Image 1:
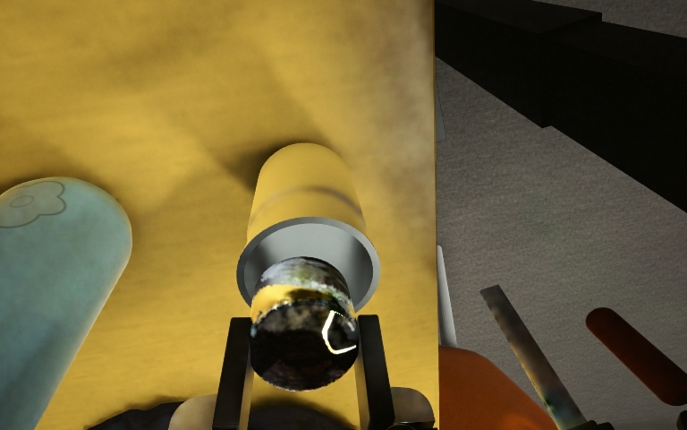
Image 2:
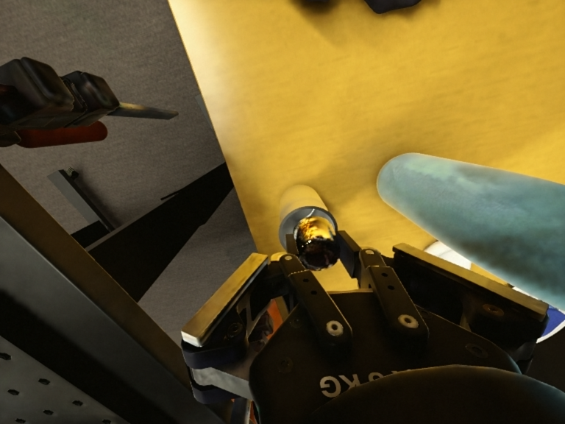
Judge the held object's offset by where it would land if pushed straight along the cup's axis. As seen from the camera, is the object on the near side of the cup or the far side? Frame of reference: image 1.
far
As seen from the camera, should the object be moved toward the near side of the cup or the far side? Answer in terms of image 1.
near
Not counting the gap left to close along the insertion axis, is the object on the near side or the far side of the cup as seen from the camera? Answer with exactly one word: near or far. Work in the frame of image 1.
far
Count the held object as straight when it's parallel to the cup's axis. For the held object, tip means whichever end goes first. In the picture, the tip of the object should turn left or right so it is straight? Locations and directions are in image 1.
right
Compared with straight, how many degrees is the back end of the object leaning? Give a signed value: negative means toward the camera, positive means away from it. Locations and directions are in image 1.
-9°
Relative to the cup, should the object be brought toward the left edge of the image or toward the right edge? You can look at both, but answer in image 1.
It should be brought toward the right edge.
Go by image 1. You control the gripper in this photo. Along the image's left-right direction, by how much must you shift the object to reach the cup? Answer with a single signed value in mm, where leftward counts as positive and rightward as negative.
-3.5 mm
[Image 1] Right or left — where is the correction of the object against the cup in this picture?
Right
